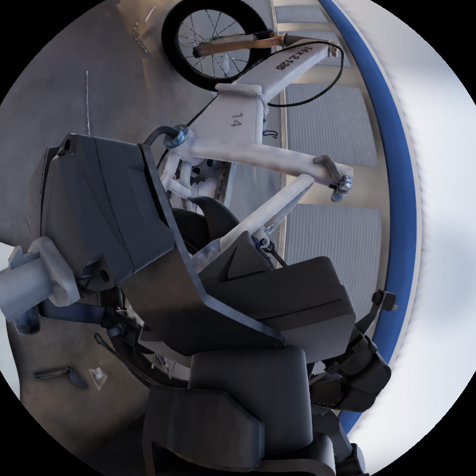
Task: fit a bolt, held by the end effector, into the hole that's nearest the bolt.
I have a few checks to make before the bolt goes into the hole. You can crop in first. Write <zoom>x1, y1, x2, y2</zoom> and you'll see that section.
<zoom>210, 200, 310, 300</zoom>
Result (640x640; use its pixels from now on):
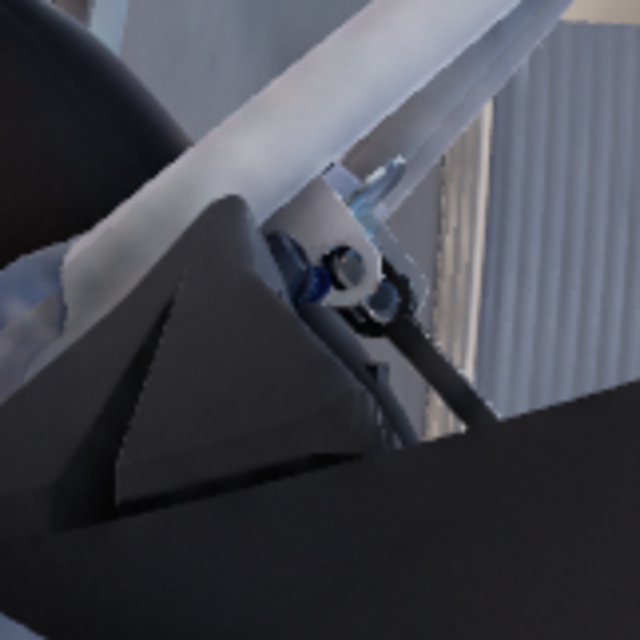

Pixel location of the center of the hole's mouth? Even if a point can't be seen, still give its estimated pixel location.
(341, 268)

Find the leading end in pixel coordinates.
(313, 283)

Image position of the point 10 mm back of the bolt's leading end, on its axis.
(290, 278)

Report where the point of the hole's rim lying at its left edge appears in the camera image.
(318, 268)

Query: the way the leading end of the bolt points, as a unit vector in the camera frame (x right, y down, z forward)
[0.45, 0.12, 0.89]

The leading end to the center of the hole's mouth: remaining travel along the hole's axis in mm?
Can't tell exactly when looking along the axis: probably 0 to 18 mm. A look from the side would help.

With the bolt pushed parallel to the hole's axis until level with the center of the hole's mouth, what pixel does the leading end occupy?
(316, 284)

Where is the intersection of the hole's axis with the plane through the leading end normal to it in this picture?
(338, 267)

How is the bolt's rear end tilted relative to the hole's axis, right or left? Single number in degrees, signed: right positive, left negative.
-10

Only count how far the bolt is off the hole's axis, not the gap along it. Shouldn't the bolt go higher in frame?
Yes

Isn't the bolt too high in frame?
No

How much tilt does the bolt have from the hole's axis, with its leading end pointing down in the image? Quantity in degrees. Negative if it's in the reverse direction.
3

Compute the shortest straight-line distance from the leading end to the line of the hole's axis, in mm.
4.7
